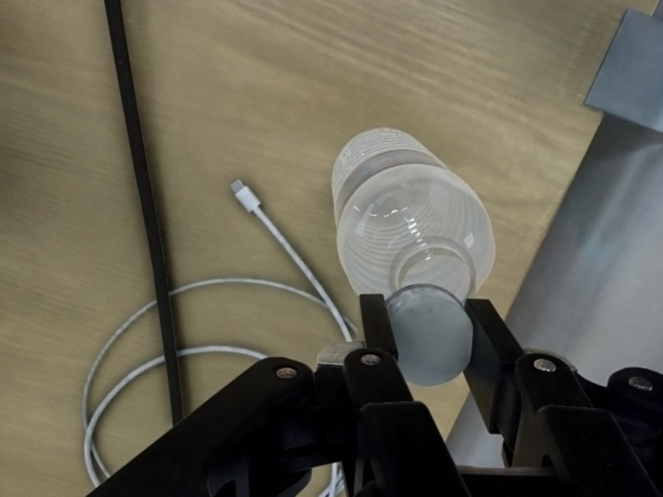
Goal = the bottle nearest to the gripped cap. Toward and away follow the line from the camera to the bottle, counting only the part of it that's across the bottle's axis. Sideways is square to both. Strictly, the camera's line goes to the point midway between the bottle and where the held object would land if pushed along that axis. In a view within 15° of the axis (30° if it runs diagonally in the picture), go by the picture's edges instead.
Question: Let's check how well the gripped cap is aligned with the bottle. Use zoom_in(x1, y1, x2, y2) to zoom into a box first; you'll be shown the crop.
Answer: zoom_in(320, 180, 520, 380)
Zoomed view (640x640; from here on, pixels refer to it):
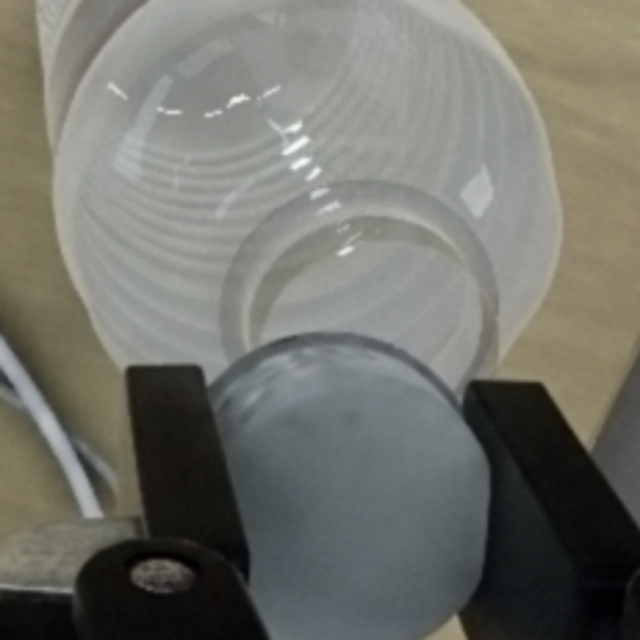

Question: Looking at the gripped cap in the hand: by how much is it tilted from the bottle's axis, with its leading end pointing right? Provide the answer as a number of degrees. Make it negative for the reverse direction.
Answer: -4

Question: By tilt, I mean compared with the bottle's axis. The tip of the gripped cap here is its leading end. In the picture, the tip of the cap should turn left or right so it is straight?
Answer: right

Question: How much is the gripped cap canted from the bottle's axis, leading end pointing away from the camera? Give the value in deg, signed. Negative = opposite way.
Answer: 9

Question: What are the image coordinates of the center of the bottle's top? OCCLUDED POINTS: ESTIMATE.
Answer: [364, 326]

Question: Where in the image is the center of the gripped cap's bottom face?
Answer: [324, 481]

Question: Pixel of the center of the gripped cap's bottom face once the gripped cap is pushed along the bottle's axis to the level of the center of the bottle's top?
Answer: [279, 359]

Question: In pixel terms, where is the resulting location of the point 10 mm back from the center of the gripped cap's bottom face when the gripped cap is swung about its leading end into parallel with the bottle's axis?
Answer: [343, 534]
